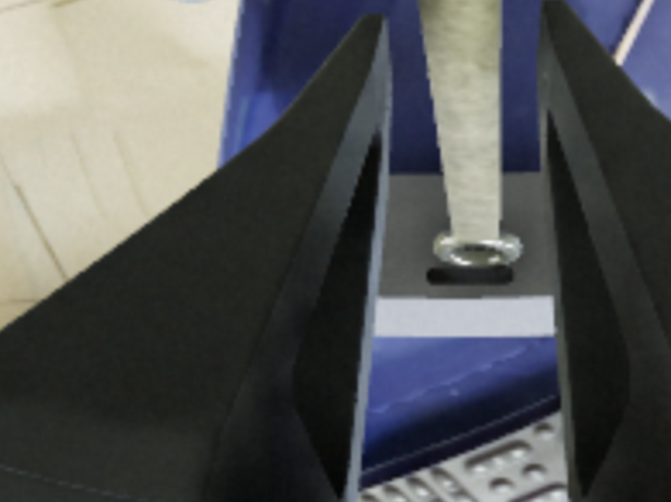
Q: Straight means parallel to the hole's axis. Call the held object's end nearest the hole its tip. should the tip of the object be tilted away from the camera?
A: no
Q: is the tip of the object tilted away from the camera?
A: yes
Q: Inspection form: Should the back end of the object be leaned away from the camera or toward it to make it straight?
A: The back end should be leaned 10° away from the camera.
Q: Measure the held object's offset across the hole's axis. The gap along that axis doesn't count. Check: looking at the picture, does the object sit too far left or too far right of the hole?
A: Too far right
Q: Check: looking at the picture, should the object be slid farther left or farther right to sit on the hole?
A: Farther left
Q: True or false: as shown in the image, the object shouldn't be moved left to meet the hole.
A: False
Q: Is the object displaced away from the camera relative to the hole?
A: Yes
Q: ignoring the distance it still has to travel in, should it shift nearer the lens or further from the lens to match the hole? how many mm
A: nearer the lens, 2 mm
